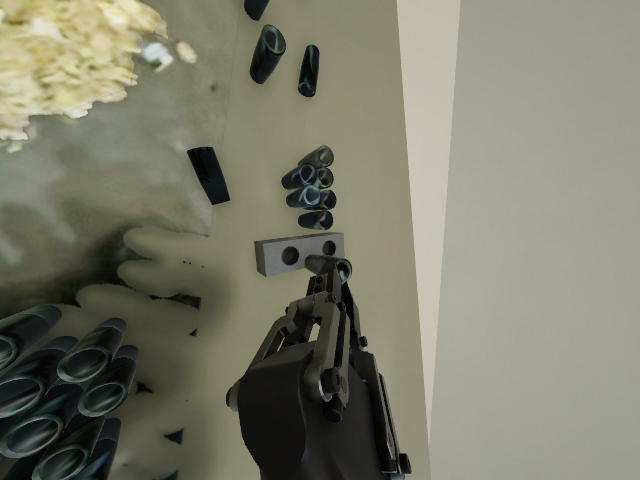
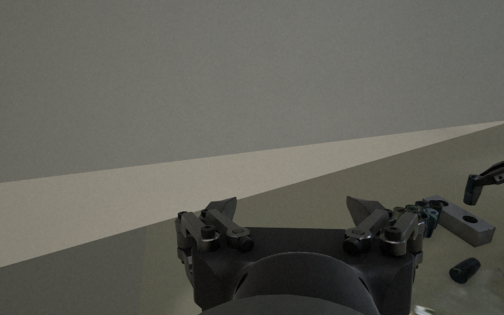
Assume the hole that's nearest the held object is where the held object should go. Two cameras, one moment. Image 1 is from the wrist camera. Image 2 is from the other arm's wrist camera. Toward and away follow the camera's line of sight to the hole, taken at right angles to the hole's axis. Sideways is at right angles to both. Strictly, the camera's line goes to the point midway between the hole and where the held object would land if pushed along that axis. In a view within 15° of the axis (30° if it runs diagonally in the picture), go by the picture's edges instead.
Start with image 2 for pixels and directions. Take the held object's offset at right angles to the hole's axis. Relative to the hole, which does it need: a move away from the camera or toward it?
toward
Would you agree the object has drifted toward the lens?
No
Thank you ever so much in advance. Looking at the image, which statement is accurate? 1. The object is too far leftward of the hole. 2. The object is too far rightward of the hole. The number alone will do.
1
